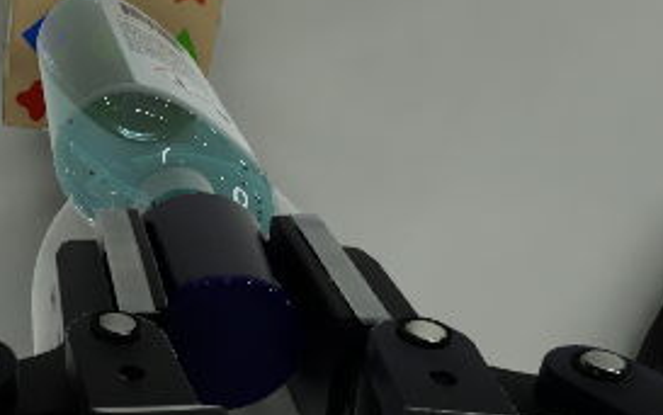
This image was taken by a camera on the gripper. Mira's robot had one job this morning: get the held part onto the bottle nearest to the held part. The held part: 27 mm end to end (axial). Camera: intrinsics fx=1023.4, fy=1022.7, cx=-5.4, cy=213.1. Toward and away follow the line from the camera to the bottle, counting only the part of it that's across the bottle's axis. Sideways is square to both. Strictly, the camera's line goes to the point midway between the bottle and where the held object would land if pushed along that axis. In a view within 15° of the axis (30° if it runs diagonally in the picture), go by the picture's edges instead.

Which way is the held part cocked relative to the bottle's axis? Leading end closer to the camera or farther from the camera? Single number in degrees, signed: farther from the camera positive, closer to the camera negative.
-4
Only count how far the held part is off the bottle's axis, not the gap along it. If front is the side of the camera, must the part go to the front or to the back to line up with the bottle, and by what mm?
To the back, 0.8 mm.
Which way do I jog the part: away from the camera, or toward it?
away
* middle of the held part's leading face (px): [192, 254]
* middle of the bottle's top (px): [174, 205]
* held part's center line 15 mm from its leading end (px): [209, 304]
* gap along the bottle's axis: 21.5 mm
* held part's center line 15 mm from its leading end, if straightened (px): [210, 298]
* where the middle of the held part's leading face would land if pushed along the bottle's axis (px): [171, 202]
